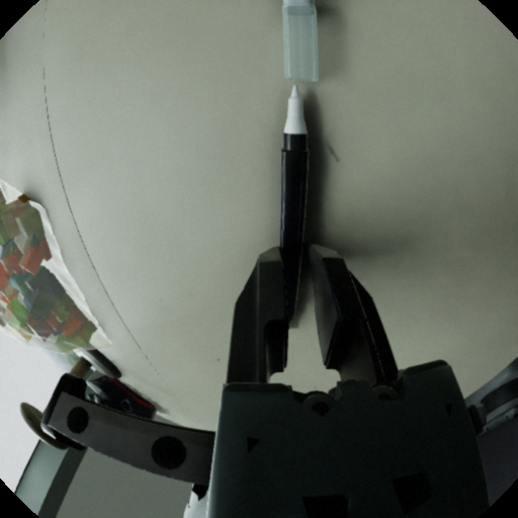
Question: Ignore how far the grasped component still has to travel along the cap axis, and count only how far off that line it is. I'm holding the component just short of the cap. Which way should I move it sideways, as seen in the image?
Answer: Right.

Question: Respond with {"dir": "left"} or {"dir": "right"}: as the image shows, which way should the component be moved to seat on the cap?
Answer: {"dir": "right"}

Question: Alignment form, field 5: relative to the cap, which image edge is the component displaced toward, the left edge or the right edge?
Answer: Left edge
